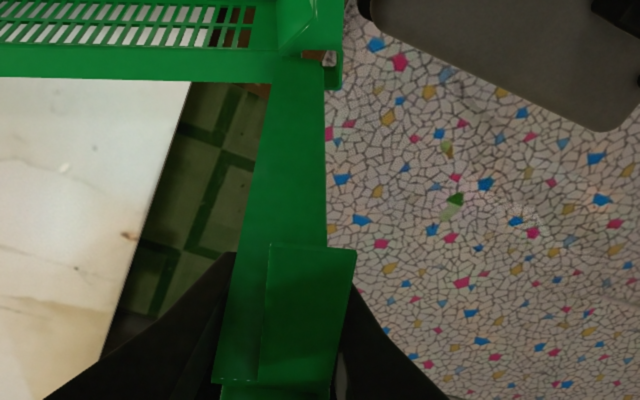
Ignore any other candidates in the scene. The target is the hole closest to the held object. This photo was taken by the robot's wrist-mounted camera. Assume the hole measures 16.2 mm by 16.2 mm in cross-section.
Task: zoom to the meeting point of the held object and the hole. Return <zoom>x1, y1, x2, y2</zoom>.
<zoom>220, 10, 380, 170</zoom>
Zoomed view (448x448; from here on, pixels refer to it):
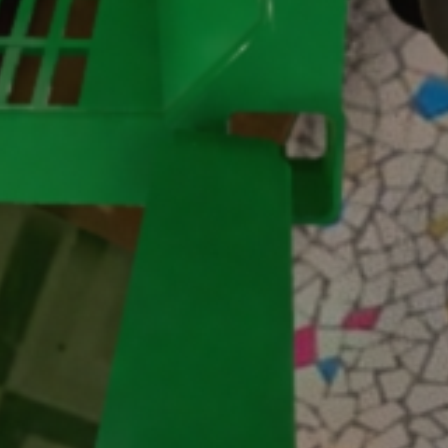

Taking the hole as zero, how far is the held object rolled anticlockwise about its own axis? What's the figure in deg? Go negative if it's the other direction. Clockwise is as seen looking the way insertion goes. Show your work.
Across its leading end, its midline runs from [170, 178] to [273, 190]
Matched to the hole, that would run from [170, 182] to [274, 185]
So it's rolled about 5° clockwise
Final answer: -5

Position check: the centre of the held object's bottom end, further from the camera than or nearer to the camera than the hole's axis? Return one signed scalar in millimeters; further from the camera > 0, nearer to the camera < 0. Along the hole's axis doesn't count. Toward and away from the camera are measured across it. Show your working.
Leading end at [222, 184], hole at [280, 165]
Gap along the axis ≈ 2.4 mm
Pushed straight in, it lands at [222, 178]
Its miss has a component of 14.4 px further from the camera
Scale that way ≈ 6.38 px/mm
Offset = 14.4 / 6.38 = 2.3 mm
Final answer: +2.3

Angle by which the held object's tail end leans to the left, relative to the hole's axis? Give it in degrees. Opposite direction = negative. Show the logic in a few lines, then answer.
Leading end at [222, 184]
50 mm back along its center line: [208, 329]
If it were straight, that would be at [212, 333]
The difference has a component of 4.1 px to the left
At about 8.2 px/mm, that's 4.1 / 8.2 = 0.5 mm
Its tail end leans asin(0.5 / 50) = 1° that way, so its leading end points to the right
Final answer: +1

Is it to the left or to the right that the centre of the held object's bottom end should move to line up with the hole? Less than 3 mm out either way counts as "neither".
right

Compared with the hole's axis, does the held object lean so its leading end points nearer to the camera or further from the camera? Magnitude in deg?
1° further
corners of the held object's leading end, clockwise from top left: [174, 127], [280, 140], [267, 239], [166, 227]
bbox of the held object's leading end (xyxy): [166, 127, 280, 239]
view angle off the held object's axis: 20°
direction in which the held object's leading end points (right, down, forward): [0.00, -0.55, 0.83]
